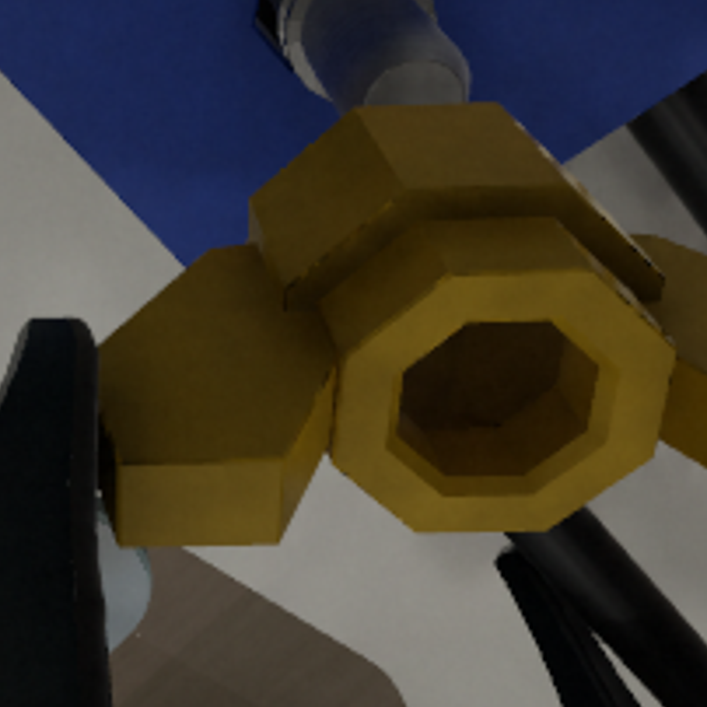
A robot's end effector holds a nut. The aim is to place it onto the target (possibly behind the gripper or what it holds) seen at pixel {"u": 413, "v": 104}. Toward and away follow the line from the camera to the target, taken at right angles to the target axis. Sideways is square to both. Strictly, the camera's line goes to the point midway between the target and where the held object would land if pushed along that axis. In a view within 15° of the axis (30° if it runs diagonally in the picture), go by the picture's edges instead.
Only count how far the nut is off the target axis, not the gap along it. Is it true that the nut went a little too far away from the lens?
Yes

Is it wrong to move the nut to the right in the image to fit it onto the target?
No

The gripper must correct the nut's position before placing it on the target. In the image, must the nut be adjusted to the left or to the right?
To the right
